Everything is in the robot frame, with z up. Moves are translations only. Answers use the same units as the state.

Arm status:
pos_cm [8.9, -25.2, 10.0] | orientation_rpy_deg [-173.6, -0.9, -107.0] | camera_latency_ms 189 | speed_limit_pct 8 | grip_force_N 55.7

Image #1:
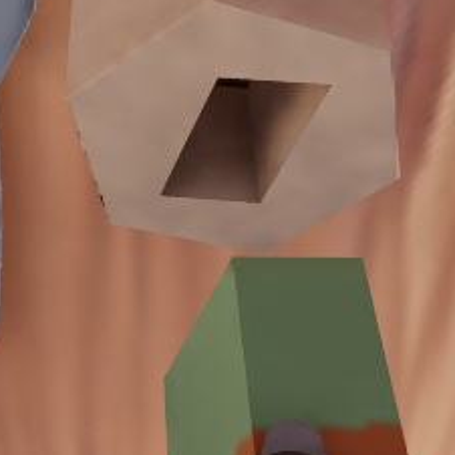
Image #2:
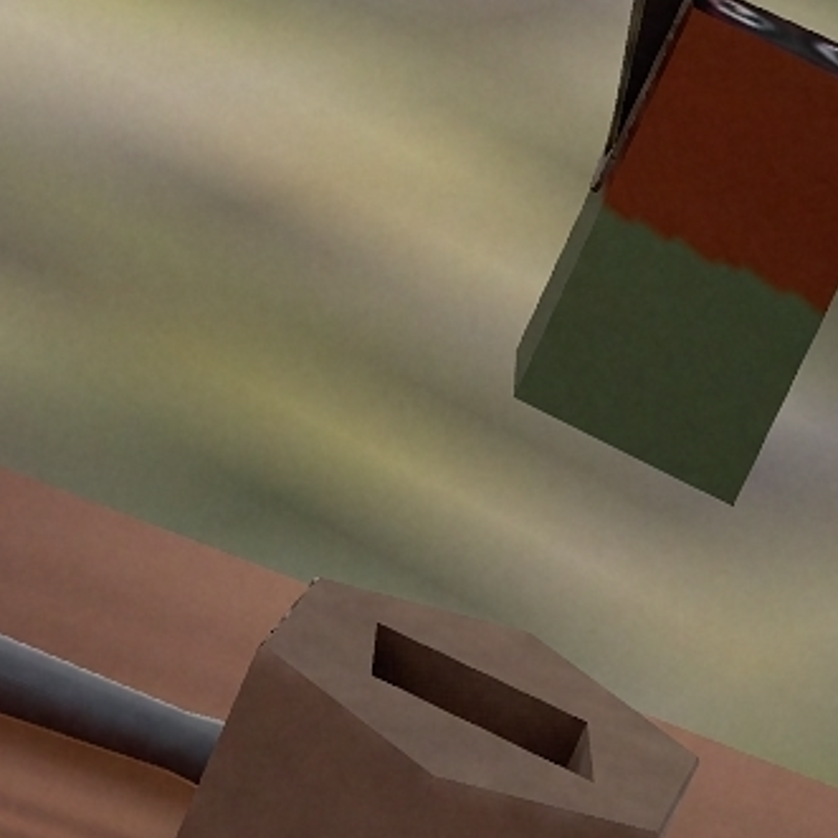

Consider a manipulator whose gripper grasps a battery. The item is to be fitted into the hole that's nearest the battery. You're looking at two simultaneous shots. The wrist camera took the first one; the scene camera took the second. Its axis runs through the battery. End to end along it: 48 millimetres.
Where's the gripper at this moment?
[8.9, -25.2, 10.0]
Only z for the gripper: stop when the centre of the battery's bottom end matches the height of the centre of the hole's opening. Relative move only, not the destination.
[0.0, 0.0, -3.5]
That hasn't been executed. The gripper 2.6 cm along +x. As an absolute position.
[11.5, -25.2, 10.0]
